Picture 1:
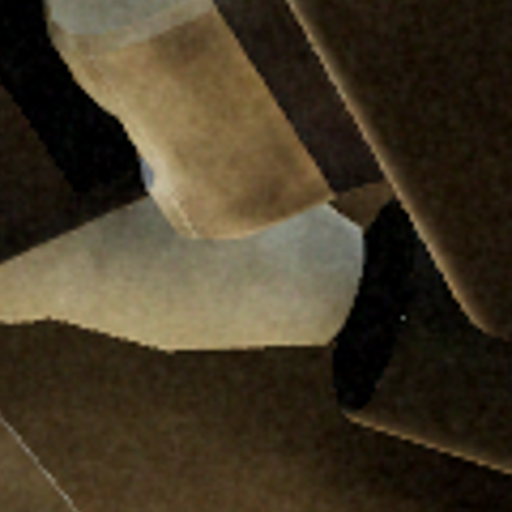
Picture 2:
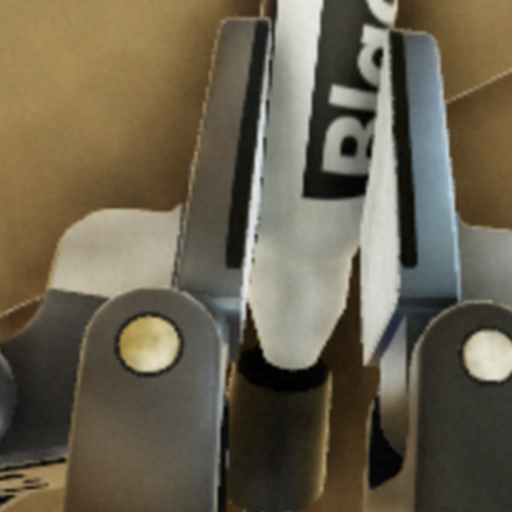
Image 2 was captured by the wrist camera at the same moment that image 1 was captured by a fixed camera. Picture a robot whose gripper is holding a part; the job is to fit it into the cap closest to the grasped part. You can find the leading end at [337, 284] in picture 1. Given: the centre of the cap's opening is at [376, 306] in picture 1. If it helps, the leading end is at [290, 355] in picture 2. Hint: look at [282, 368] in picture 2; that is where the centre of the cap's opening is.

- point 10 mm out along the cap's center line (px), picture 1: [231, 271]
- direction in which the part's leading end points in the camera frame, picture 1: [0.94, 0.26, 0.22]
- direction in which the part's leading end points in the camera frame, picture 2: [-0.10, 0.97, 0.22]
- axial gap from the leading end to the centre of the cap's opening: 2.7 mm
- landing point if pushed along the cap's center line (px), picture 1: [377, 293]
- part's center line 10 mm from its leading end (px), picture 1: [196, 243]

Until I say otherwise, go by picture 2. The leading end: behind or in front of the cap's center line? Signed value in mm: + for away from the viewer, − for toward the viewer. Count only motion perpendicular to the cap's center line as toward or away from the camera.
-0.3

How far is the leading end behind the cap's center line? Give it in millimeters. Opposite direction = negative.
-0.3
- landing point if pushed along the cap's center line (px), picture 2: [288, 370]
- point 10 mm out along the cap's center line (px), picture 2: [290, 311]

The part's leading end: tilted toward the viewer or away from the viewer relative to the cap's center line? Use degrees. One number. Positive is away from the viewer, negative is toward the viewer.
4

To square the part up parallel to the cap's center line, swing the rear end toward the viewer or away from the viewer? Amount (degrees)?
away, 4 degrees

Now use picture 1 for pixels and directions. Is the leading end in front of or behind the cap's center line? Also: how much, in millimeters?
behind, 0.5 mm
